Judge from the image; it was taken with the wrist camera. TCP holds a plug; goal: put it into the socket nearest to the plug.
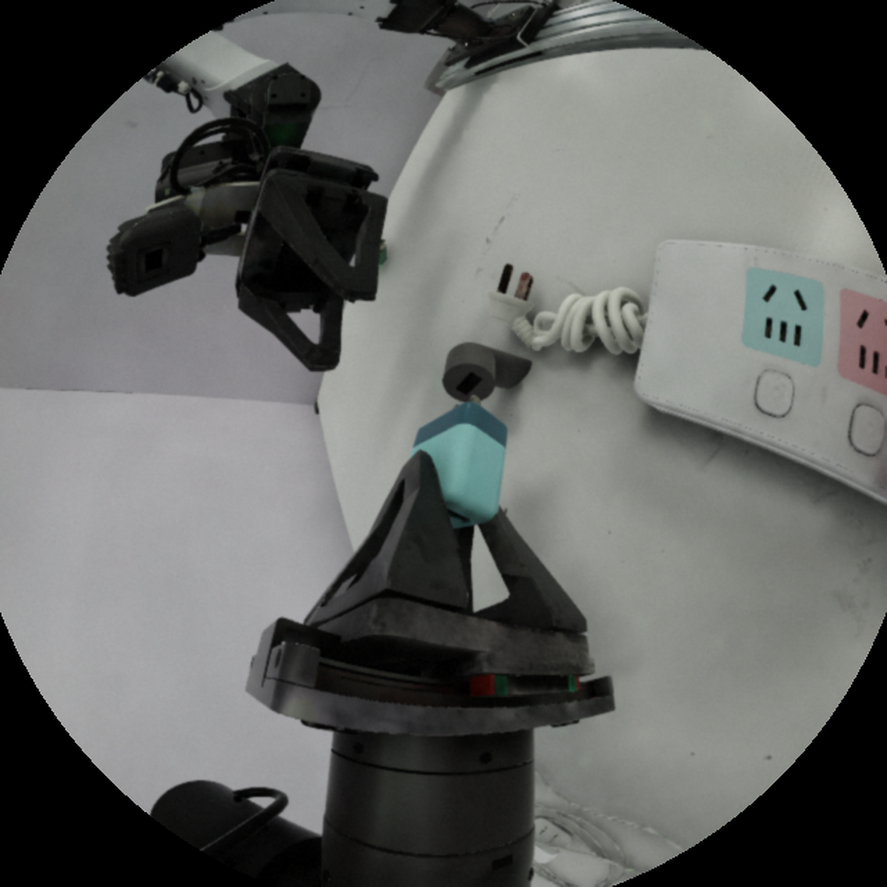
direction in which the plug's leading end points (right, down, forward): [0.20, -0.83, 0.52]
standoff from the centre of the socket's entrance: 25.0 mm

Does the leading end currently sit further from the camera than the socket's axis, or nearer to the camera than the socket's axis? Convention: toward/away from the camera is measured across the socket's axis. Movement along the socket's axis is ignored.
nearer
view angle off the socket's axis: 41°
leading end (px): [467, 401]
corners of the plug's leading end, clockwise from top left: [453, 404], [473, 393], [481, 399], [461, 410]
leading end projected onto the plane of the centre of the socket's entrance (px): [470, 370]
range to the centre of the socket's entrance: 18.7 cm

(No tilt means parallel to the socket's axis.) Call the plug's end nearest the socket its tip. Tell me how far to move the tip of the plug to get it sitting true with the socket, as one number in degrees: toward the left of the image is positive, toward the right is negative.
5°

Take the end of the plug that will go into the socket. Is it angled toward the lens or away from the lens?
Toward the lens
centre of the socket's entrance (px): [468, 384]
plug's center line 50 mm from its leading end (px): [447, 493]
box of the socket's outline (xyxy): [454, 371, 482, 395]

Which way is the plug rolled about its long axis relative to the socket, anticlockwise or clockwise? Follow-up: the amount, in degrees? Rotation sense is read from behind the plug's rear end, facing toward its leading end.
clockwise, 9°

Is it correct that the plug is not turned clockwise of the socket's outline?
No

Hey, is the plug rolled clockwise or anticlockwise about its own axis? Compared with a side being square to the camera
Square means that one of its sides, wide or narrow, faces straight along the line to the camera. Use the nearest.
clockwise
